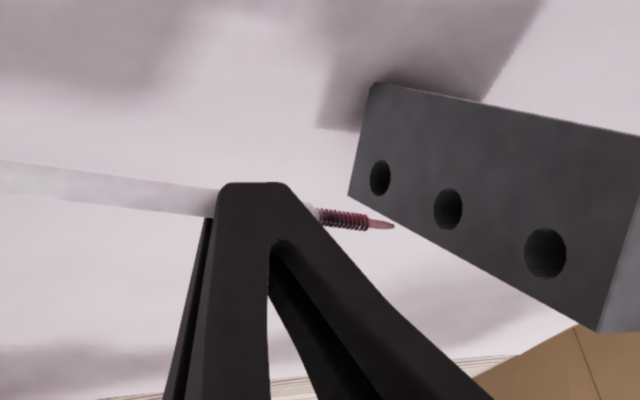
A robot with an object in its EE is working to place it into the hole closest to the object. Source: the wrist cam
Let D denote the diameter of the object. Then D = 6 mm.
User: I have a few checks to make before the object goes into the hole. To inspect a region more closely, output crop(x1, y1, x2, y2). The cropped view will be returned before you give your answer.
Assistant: crop(280, 100, 520, 340)
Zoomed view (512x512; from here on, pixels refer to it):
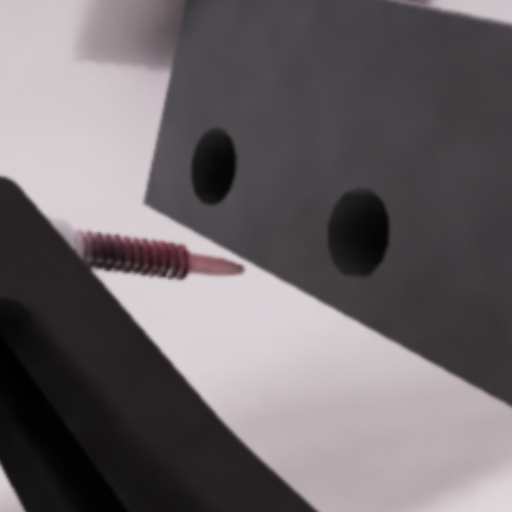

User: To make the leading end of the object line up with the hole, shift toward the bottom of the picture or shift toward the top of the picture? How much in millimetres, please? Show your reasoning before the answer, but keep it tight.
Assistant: Leading end at (244, 270), hole at (357, 233)
Gap along the axis ≈ 15.3 mm
Pushed straight in, it lands at (352, 276)
Its miss has a component of 43.8 px toward the bottom of the picture
Scale that way ≈ 8.68 px/mm
Offset = 43.8 / 8.68 = 5.0 mm
Answer: Up, 5.0 mm
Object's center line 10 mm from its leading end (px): (167, 260)
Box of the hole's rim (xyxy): [327, 187, 389, 278]
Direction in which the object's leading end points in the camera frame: [0.87, 0.13, 0.47]
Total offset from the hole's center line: 5.1 mm
